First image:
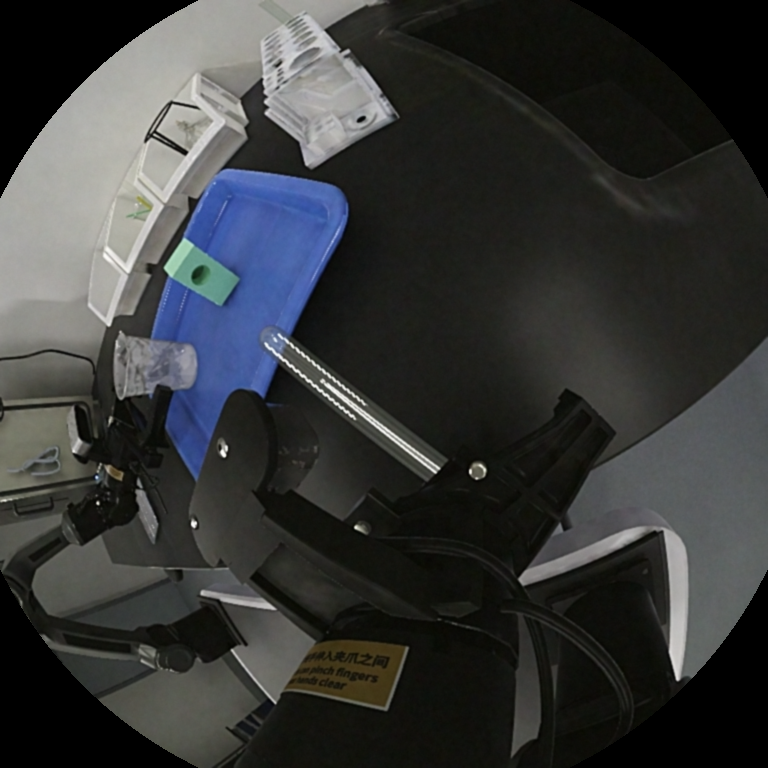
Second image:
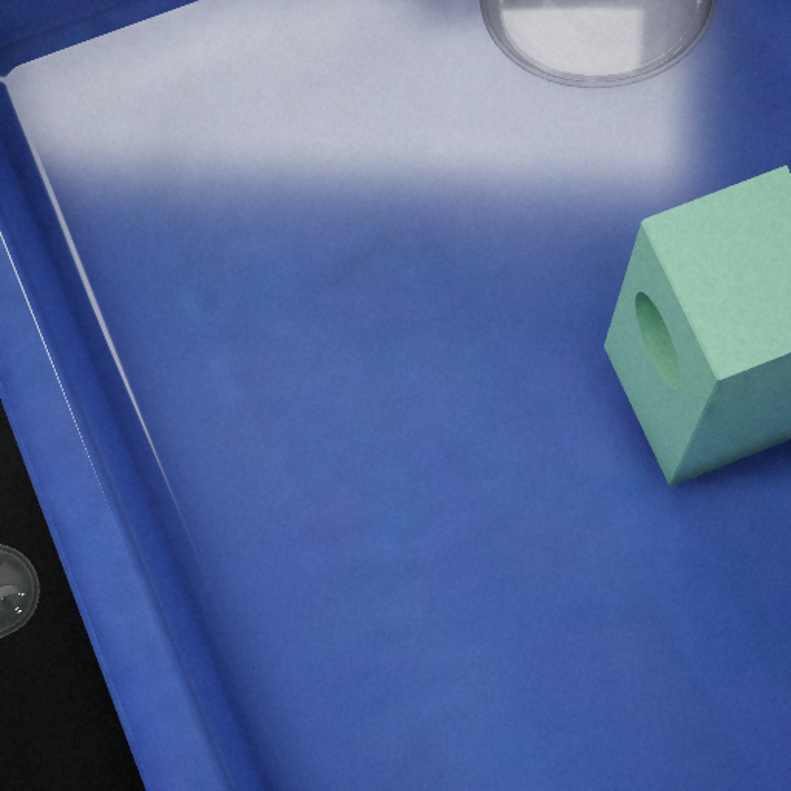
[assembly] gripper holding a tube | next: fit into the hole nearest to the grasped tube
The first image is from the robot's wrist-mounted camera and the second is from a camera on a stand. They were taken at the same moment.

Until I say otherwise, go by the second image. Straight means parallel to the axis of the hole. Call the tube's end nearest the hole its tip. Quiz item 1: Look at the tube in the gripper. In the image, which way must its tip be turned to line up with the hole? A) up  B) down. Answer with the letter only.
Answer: B
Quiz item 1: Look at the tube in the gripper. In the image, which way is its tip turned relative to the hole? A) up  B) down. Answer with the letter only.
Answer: A
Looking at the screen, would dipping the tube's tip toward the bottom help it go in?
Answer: Yes
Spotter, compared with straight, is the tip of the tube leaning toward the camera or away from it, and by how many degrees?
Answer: Toward the camera, 16°
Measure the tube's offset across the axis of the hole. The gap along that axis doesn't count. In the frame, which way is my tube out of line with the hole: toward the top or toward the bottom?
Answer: top
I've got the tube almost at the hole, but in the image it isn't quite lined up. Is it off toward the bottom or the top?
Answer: top
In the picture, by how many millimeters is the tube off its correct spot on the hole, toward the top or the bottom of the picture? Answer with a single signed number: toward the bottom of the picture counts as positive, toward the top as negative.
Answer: -1.9 mm
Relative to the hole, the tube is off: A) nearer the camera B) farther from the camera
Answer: A
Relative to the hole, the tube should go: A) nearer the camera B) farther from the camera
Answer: B
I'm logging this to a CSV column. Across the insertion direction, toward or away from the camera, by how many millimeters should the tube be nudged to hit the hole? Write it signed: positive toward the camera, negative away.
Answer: -12.2
